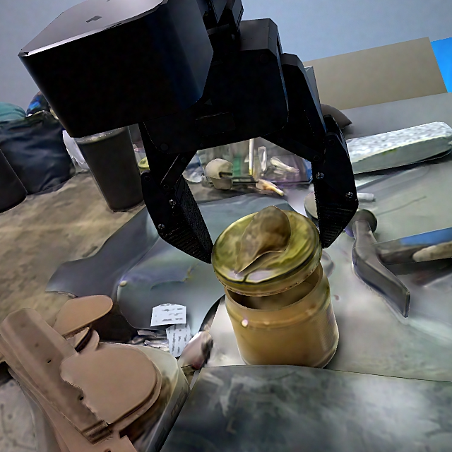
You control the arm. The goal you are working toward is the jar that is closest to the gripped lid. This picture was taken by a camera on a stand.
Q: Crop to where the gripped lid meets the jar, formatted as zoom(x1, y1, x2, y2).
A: zoom(140, 140, 350, 350)
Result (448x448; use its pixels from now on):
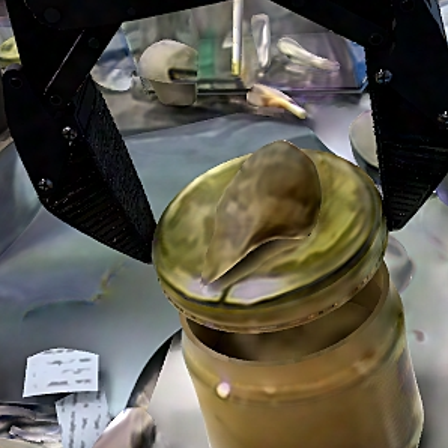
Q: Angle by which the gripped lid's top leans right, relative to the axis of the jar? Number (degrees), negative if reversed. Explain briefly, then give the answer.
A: Lower end at (269, 242)
30 mm back along its center line: (250, 179)
If it were straight, that would be at (251, 173)
The difference has a component of 2.4 px left
At about 2.94 px/mm, that's 2.4 / 2.94 = 0.8 mm
Its top leans asin(0.8 / 30) = 2° that way, so its lower end points right
=> -2
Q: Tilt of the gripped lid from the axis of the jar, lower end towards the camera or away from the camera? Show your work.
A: If it were straight, the gripped lid would be seen about 55° from end-on
It's seen about 48° from end-on
Its top leans 55 - 48 = 7° towards the camera, so its lower end points away from the camera
=> away
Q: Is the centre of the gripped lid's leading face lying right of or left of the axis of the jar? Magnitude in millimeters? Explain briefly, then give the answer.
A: Lower end at (269, 242), jar at (281, 288)
Gap along the axis ≈ 21.3 mm
Pushed straight on, it lands at (281, 288)
Its miss has a component of 0.3 px right
Scale that way ≈ 2.7 px/mm
Offset = 0.3 / 2.7 = 0.1 mm
=> 0.1 mm right
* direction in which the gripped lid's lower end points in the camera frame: [0.27, 0.75, 0.60]
